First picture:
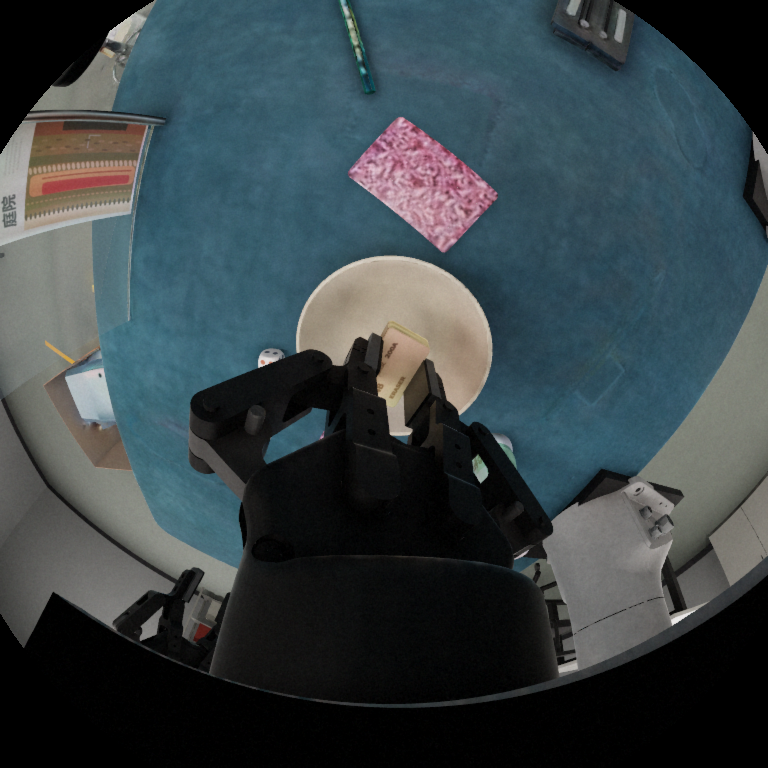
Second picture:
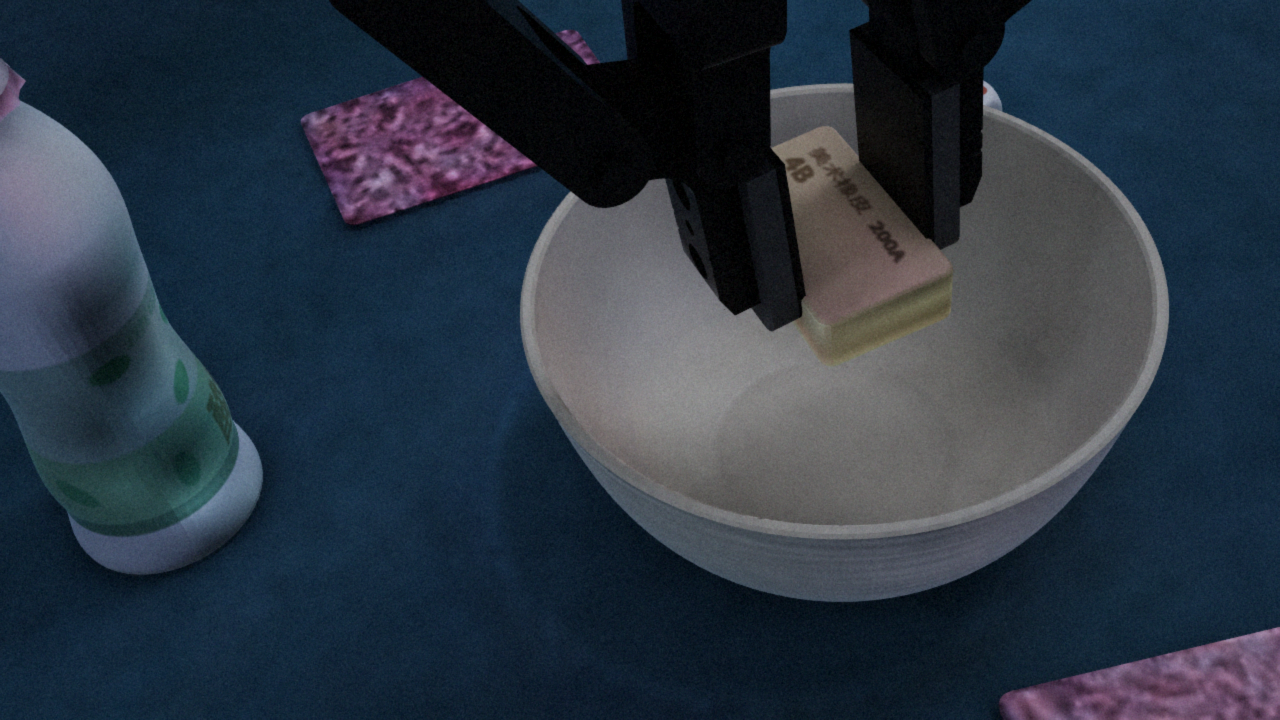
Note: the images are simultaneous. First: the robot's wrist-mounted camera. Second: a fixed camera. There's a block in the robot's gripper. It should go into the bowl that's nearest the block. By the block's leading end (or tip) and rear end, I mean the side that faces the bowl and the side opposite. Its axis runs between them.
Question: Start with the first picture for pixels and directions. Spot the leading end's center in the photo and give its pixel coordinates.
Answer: (391, 360)
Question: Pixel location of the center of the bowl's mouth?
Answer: (391, 358)
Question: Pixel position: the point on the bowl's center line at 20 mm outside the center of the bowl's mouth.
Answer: (387, 374)
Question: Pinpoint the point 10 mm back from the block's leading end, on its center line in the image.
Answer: (392, 368)
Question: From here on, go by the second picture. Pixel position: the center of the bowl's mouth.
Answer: (833, 274)
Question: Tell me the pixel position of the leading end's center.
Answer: (830, 265)
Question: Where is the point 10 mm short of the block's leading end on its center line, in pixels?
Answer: (828, 229)
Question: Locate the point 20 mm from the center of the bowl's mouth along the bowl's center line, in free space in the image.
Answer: (833, 190)
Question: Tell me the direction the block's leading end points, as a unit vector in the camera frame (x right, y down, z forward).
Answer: [0.15, 0.59, 0.79]
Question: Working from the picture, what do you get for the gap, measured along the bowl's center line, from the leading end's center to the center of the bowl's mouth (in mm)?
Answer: 2.4
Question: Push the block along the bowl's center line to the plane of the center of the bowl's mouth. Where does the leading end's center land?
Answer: (830, 275)
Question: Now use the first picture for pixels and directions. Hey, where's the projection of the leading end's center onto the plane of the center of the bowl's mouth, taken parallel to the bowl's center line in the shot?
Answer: (392, 358)
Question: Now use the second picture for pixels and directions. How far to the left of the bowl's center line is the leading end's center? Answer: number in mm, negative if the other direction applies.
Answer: 0.6
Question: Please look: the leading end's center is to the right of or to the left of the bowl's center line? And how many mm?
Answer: 0.6 mm left
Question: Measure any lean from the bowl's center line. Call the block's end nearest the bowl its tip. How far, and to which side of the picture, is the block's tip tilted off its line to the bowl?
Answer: 2° to the right
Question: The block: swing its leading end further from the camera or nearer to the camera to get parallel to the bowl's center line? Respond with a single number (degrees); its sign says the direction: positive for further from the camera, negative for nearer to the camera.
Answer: -6
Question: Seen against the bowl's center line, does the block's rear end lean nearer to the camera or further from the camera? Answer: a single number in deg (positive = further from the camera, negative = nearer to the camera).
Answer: -6
